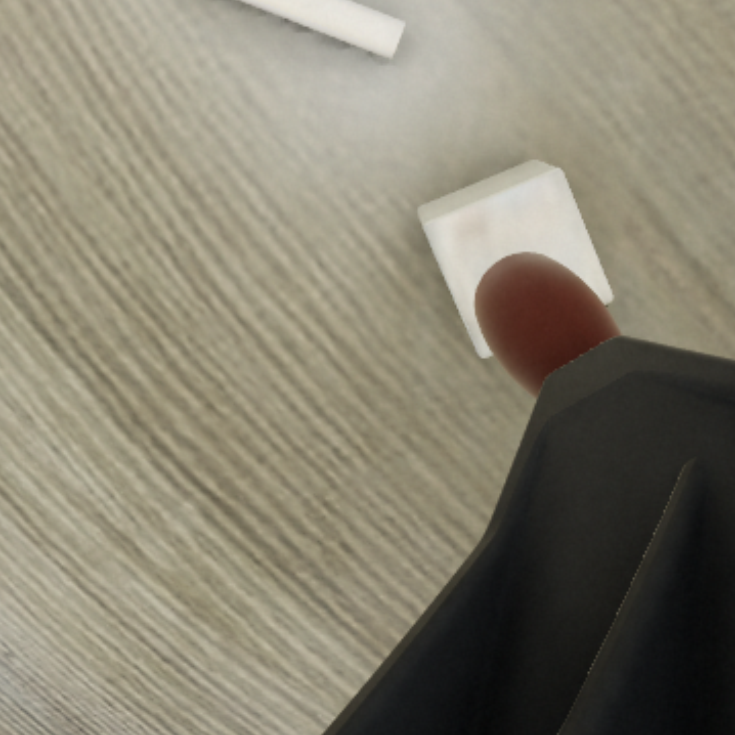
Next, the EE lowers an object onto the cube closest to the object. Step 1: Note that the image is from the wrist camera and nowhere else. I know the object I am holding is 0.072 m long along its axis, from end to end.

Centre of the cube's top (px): (521, 265)
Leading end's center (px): (522, 299)
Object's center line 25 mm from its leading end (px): (563, 349)
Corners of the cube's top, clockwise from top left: (422, 226), (562, 167), (617, 301), (481, 361)
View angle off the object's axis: 23 deg
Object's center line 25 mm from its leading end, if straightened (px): (551, 336)
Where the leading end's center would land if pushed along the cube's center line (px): (507, 278)
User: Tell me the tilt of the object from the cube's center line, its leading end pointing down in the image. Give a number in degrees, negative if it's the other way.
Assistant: -5
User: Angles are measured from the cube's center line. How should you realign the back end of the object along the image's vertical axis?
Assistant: Tilt it up
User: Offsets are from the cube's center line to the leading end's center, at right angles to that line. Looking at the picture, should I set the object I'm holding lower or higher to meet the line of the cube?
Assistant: higher
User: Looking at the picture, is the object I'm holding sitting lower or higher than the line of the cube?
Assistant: lower
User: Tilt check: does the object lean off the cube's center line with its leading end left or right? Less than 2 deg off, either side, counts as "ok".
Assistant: Left
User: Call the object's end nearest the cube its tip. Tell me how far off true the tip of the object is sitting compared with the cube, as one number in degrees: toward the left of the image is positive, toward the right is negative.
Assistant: 4°
